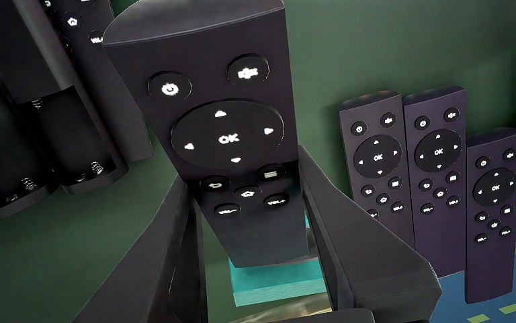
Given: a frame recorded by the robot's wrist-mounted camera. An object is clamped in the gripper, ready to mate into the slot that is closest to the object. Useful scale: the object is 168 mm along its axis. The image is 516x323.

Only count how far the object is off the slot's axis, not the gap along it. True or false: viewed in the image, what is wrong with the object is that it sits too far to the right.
False
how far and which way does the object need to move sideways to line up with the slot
12.0 mm right
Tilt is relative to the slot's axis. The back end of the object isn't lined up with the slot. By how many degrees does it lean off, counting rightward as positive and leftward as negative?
-8.3°
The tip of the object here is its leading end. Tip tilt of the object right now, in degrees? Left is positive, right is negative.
-8.3°
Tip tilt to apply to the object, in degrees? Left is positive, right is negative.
+8.3°
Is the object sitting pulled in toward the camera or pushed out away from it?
Pulled in toward the camera, 9.4 mm.
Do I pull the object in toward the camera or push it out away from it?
Push it out away from the camera, 9.4 mm.
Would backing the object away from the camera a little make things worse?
No
